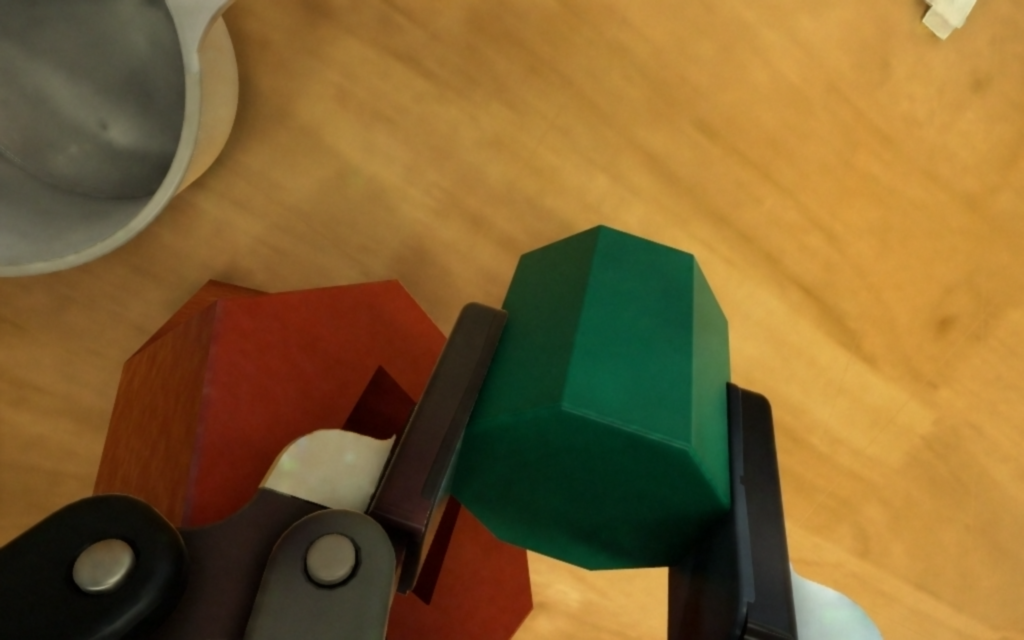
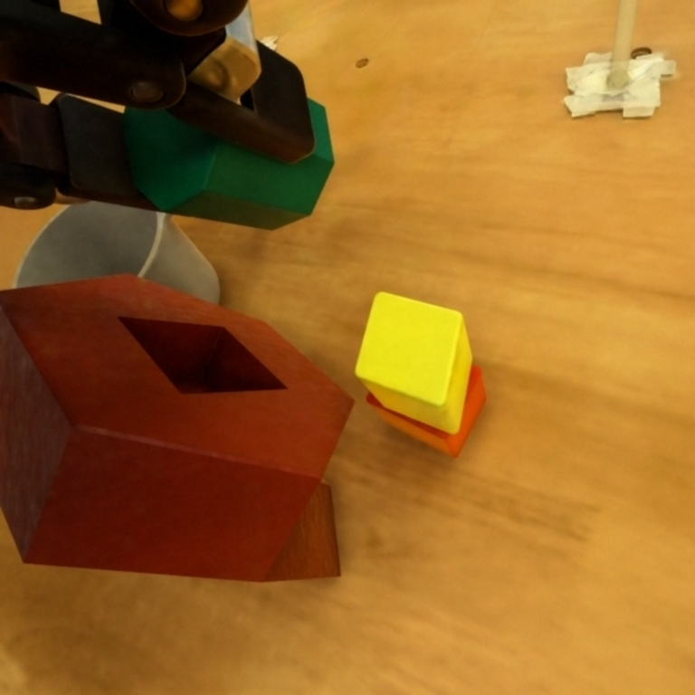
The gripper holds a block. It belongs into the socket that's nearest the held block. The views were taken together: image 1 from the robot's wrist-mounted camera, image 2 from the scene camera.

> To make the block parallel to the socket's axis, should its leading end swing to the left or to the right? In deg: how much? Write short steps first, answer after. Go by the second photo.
Leading end at (208,209)
10 mm back along its center line: (220,175)
If it were straight, that would be at (222,175)
The difference has a component of 1.0 px to the left
At about 3.99 px/mm, that's 1.0 / 3.99 = 0.3 mm
Its tail end leans asin(0.3 / 10) = 2° that way, so its leading end points to the right
So: 2° left
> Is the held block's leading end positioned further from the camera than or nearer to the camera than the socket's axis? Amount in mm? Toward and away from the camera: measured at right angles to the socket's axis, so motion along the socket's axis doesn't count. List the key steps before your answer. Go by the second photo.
The second photo: leading end at (208,209), socket at (206,354)
The first photo: leading end at (500,417), socket at (402,478)
Let g be the gap along the axis, d the offset away from the second photo's camera, and s the offset to the right in the second photo
s ≈ -14.9 mm
In the second photo it looks 37.2 mm out along the axis: 0.91 g + 0.42 d + 0.02 s = 37.2
In the first photo it looks -4.4 mm across the axis (down is positive): -1.0 d = -4.4
Solving: g = 39.2 mm, d = 4.4 mm
So: 4.4 mm further
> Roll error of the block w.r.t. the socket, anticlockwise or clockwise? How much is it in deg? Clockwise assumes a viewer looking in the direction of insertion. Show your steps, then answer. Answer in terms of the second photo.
Across its leading end, its midline runs from (145,197) to (257,219)
Matched to the socket, that would run from (142,194) to (261,221)
So it's rolled about 5° anticlockwise
So: 5° anticlockwise
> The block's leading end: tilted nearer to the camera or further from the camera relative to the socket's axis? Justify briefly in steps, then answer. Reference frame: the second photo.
If it were straight, the block would be seen about 81° from end-on
It's seen about 74° from end-on
Its tail end leans 81 - 74 = 7° nearer to the camera, so its leading end points further from the camera
So: further
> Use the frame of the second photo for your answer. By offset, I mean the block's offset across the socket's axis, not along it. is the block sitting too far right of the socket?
no
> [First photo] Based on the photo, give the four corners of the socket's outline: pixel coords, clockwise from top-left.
(379,363), (474,465), (428,606), (301,495)
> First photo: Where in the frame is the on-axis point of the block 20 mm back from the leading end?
(604,395)
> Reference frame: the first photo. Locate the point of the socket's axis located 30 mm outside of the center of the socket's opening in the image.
(508,441)
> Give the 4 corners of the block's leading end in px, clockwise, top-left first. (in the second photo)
(126,180), (240,205), (276,233), (165,215)
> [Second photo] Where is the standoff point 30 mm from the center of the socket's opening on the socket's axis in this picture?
(245,266)
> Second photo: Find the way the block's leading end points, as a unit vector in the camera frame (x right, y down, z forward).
[-0.45, 0.80, 0.40]
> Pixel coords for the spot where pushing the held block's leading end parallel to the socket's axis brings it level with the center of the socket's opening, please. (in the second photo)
(160,330)
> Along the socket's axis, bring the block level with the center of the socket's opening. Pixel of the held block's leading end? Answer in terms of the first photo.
(348,473)
